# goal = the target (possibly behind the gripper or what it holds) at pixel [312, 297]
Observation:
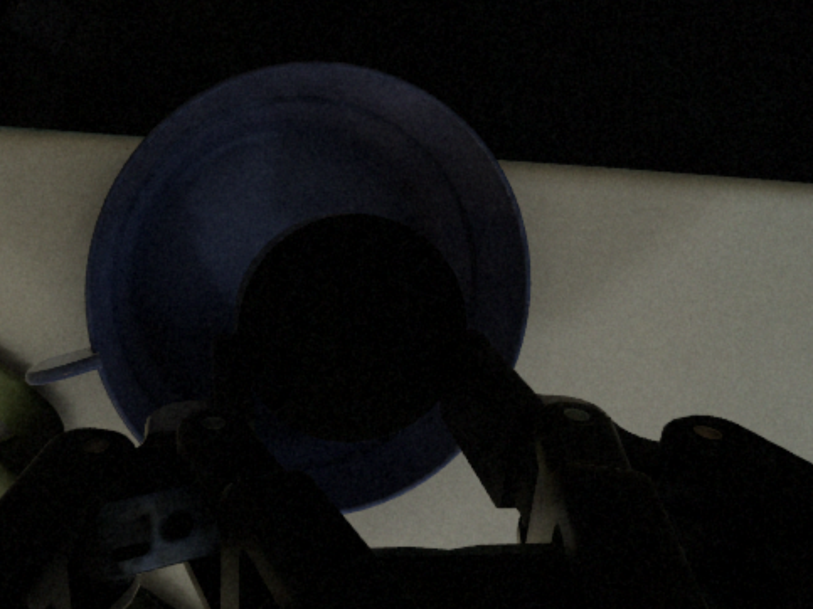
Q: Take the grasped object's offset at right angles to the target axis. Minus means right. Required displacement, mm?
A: 5.6 mm
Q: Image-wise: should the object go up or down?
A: Up
